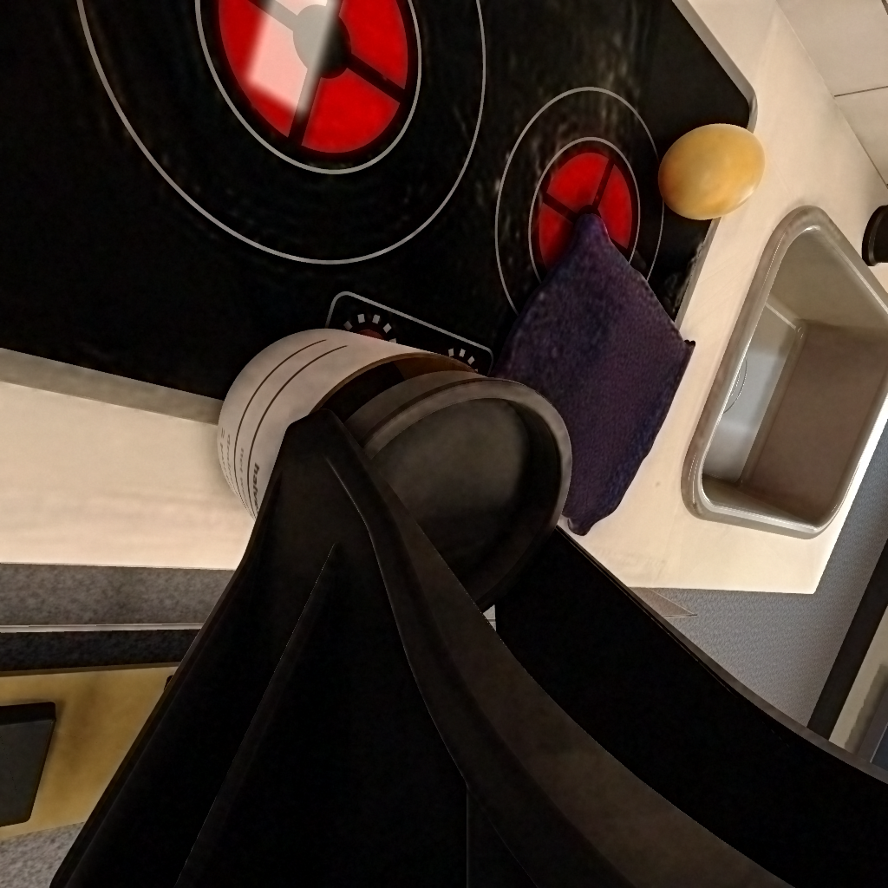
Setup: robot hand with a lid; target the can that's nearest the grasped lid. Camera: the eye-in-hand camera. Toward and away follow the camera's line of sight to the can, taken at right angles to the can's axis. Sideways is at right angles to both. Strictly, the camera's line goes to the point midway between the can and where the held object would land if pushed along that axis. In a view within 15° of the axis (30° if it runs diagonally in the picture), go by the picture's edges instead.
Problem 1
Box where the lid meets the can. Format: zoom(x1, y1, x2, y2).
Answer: zoom(220, 250, 670, 700)
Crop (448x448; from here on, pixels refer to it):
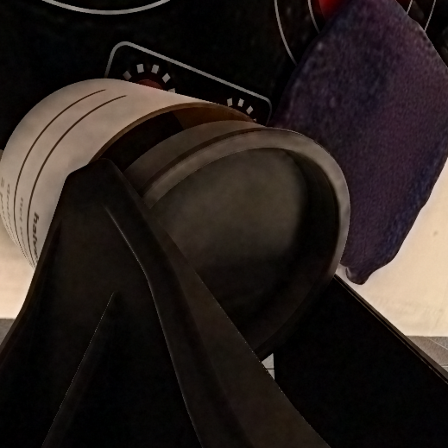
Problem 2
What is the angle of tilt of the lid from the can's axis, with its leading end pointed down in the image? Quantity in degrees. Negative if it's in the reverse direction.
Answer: -8.5
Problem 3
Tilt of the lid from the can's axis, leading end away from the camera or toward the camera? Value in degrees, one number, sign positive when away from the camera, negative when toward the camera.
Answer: -5.0
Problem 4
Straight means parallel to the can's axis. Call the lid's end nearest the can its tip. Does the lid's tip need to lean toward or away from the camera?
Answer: It needs to lean away from the camera.
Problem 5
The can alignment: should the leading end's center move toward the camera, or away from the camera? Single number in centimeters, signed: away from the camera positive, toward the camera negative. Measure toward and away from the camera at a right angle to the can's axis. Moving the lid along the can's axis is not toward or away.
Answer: -0.02
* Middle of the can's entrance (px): (187,237)
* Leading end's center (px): (204,245)
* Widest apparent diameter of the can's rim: 266 px
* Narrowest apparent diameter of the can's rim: 207 px
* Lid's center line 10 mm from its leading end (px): (227,268)
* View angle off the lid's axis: 45.9°
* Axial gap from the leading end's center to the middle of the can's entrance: 0.64 cm
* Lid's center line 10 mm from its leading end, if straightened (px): (229,261)
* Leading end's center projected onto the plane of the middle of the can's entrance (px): (189,236)
